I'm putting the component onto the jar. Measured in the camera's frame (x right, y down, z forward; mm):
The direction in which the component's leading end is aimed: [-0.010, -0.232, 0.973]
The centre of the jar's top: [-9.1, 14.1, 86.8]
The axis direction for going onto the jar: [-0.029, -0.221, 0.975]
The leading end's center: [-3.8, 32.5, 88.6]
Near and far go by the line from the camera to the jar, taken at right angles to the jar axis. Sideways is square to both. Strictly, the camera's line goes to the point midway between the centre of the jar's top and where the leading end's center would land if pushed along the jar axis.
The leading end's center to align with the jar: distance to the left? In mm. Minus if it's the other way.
+7.0
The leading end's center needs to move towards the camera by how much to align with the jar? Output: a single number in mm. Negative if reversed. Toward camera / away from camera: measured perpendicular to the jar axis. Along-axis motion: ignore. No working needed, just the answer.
+17.7
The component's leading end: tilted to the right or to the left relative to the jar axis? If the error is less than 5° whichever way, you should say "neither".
neither
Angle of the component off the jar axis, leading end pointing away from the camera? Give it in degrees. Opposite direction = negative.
-1
